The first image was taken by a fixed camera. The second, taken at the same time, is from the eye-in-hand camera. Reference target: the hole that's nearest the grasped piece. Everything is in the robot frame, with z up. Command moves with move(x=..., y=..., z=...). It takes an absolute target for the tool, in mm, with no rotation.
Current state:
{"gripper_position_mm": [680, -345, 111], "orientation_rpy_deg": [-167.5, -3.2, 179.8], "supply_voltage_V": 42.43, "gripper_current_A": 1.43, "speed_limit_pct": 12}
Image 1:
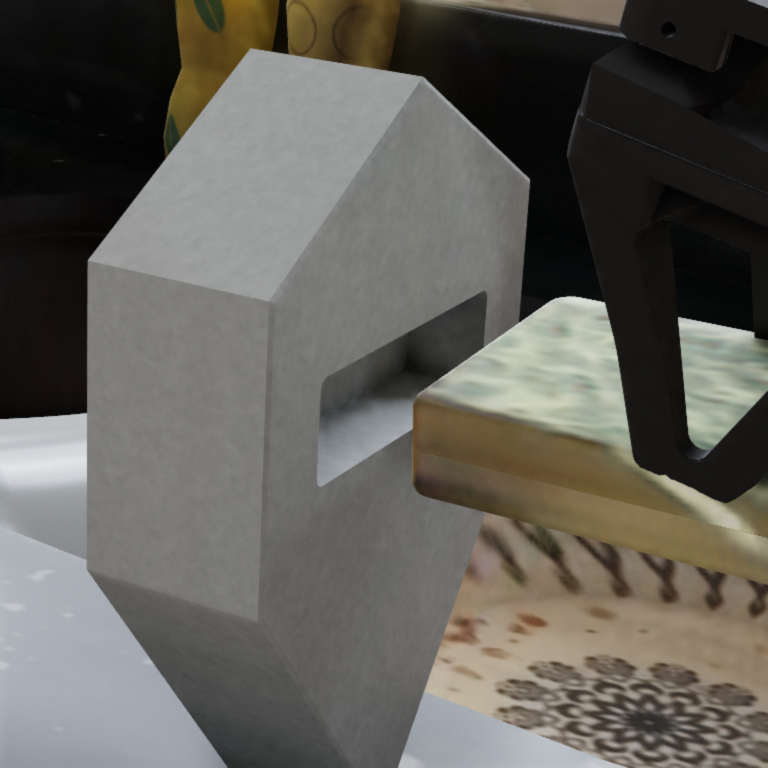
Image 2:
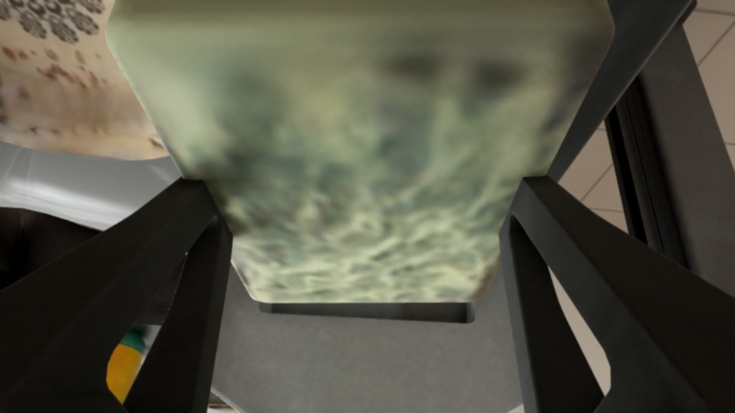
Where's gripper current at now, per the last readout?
1.43 A
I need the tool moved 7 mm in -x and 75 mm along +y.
move(x=673, y=-270, z=111)
